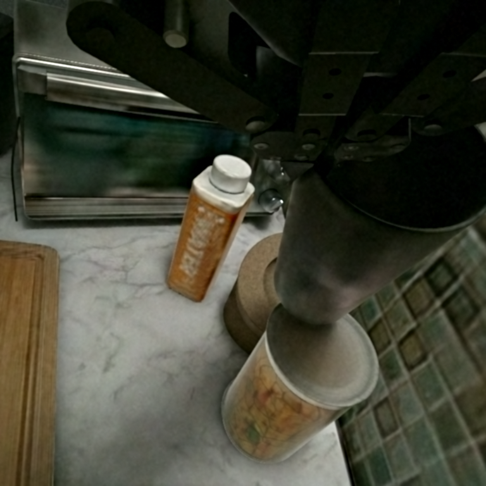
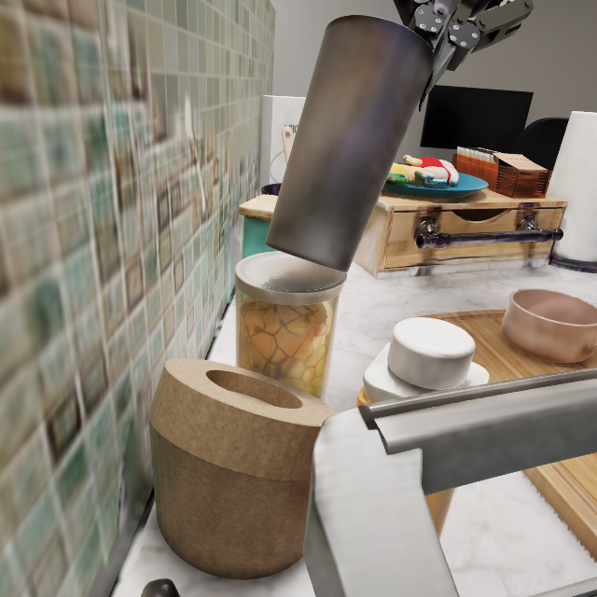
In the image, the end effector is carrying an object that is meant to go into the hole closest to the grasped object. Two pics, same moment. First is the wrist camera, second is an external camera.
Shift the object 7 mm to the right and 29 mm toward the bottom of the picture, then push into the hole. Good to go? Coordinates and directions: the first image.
No. That move goes the wrong way. Tilt the object's back end 5.1° toward the bottom of the picture, pivoting on its leading end. Move the object 7 mm to the right and 29 mm toward the top of the picture. Then push it straight in.
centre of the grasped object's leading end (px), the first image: x=313, y=283
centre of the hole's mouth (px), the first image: x=295, y=284
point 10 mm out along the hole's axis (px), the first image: x=296, y=281
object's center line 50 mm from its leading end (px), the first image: x=329, y=259
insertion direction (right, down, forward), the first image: [-0.07, 0.38, 0.92]
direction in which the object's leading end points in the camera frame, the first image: [-0.07, 0.46, 0.88]
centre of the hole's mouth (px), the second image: x=254, y=388
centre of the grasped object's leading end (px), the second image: x=305, y=259
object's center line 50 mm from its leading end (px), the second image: x=326, y=199
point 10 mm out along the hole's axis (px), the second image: x=259, y=375
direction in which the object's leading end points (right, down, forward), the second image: [-0.32, 0.94, 0.08]
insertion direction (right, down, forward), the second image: [-0.32, 0.95, -0.01]
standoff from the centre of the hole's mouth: 104 mm
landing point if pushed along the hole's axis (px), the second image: x=264, y=383
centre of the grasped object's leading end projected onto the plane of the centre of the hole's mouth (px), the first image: x=290, y=309
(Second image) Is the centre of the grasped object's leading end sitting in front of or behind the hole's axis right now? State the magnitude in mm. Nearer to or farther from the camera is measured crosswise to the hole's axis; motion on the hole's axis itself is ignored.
behind, 30 mm
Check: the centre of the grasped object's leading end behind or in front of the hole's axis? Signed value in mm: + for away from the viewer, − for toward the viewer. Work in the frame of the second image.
30
